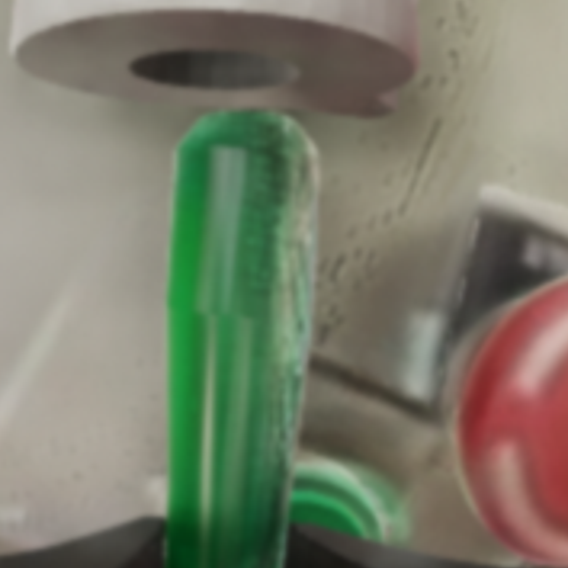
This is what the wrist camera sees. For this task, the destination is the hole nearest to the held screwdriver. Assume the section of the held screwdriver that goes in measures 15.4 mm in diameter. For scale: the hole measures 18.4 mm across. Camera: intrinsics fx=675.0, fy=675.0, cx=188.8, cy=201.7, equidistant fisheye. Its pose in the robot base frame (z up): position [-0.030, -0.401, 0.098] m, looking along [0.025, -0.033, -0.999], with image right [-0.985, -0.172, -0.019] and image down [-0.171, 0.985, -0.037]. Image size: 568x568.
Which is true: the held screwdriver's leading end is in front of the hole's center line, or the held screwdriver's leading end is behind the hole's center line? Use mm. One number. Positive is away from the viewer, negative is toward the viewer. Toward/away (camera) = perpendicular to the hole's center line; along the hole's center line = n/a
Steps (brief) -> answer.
Leading end at (248, 113), hole at (214, 72)
Gap along the axis ≈ 4.6 mm
Pushed straight in, it lands at (249, 71)
Its miss has a component of 2.1 px toward the viewer
Scale that way ≈ 2.13 px/mm
Offset = 2.1 / 2.13 = 1.0 mm
=> -1.0

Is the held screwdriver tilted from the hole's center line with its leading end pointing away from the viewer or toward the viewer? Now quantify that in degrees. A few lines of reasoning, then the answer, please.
Leading end at (248, 113)
30 mm back along its center line: (234, 396)
If it were straight, that would be at (236, 396)
The difference has a component of 0.1 px away from the viewer
At about 2.3 px/mm, that's 0.1 / 2.3 = 0.0 mm
Its back end leans asin(0.0 / 30) = 0° that way
=> 0 deg

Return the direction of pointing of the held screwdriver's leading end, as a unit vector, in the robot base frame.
[0.12, -0.99, 0.00]

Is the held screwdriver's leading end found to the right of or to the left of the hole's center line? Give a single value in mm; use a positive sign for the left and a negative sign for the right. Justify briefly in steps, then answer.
Leading end at (248, 113), hole at (214, 72)
Gap along the axis ≈ 4.6 mm
Pushed straight in, it lands at (249, 71)
Its miss has a component of 35.4 px to the right
Scale that way ≈ 9.33 px/mm
Offset = 35.4 / 9.33 = 3.8 mm
=> -3.8

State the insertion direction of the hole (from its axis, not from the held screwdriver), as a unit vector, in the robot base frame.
[0.13, -0.99, 0.00]

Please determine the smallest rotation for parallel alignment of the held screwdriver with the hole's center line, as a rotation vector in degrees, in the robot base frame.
[0, 0, 0]

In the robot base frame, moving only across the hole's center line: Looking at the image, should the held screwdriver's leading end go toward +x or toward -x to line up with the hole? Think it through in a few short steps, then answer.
Move to the right ≈ -3.8 mm, along [-0.99, -0.13, 0.04]
Move away from the viewer ≈ 1.0 mm, along [-0.04, 0.00, -1.00]
x: -3.8 × -0.99 + 1.0 × -0.04 = 3.7 mm
=> +x

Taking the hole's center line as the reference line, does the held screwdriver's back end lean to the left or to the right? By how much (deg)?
0 deg

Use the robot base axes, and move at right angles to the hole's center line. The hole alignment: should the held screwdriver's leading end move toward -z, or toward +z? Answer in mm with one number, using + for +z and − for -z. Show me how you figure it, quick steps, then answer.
Move to the right ≈ -3.8 mm, along [-0.99, -0.13, 0.04]
Move away from the viewer ≈ 1.0 mm, along [-0.04, 0.00, -1.00]
z: -3.8 × 0.04 + 1.0 × -1.0 = -1.2 mm
=> -1.2
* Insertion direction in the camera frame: [0.04, -1.00, 0.04]
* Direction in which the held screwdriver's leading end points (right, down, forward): [0.05, -1.00, 0.03]
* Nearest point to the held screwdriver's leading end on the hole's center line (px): (212, 114)
